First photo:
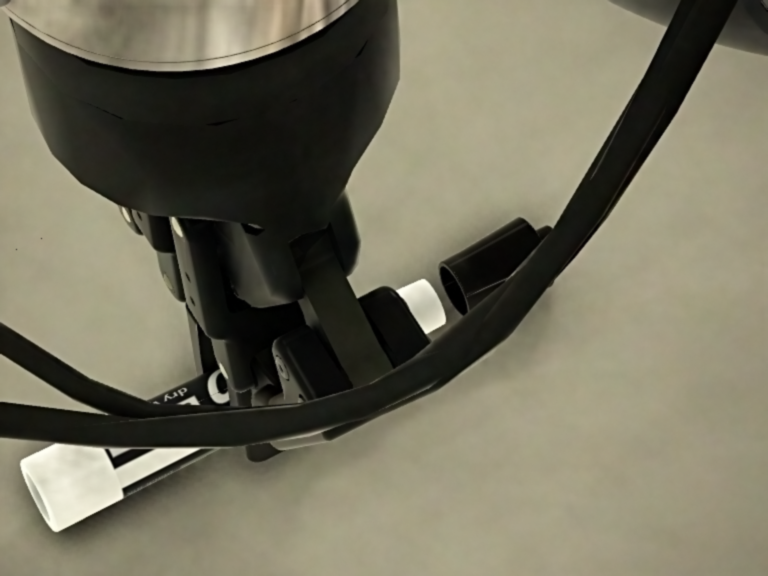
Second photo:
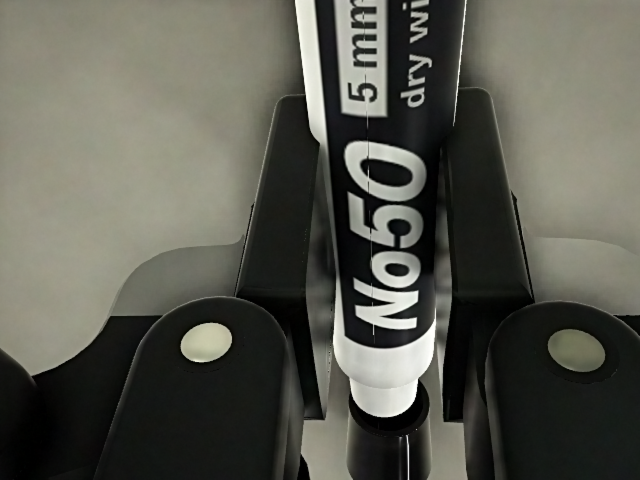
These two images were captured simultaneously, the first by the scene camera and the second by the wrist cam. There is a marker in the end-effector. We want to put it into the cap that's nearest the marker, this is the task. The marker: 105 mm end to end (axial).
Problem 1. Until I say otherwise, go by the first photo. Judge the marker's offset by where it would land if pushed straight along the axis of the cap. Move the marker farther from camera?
Yes
